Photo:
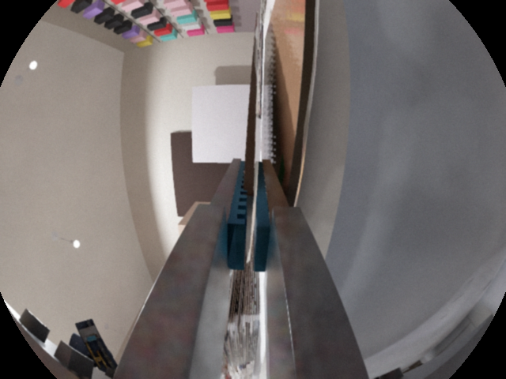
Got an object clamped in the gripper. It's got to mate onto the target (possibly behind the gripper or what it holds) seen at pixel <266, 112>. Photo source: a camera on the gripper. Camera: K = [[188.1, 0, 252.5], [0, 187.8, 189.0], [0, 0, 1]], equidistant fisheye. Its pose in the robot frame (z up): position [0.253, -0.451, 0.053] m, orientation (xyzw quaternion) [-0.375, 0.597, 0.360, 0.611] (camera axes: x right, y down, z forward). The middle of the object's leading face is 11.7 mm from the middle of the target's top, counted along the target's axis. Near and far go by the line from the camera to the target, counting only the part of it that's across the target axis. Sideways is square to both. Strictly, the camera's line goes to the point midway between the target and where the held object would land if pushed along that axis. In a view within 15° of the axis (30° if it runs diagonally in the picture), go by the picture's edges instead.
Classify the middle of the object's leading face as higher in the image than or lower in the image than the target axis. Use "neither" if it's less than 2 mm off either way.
Lower

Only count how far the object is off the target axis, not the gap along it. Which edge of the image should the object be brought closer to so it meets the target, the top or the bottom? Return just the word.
top

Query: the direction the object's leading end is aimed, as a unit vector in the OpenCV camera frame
[1.00, 0.04, 0.01]

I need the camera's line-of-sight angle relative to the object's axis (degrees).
89 degrees

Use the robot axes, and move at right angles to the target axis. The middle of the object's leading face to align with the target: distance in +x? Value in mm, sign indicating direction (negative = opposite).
-8.7

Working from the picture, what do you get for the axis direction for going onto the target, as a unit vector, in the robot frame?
[0.00, 0.00, -1.00]

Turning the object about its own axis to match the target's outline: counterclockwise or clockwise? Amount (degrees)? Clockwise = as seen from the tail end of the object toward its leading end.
Counterclockwise, 27 degrees

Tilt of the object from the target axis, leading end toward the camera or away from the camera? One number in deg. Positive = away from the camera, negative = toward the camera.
1

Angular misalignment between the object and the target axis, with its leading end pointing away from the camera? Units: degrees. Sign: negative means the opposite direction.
1

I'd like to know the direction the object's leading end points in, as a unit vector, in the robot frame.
[0.00, 0.02, -1.00]

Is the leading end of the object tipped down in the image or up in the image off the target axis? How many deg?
Down, 1 degree

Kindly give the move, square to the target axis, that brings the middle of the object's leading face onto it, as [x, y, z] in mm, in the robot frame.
[-8.7, -24.3, 0.0]

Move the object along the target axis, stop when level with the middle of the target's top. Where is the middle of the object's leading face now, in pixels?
(265, 123)

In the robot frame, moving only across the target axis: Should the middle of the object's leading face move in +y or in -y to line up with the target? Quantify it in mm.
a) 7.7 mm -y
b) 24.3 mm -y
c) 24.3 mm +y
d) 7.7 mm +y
b

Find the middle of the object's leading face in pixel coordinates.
(255, 123)
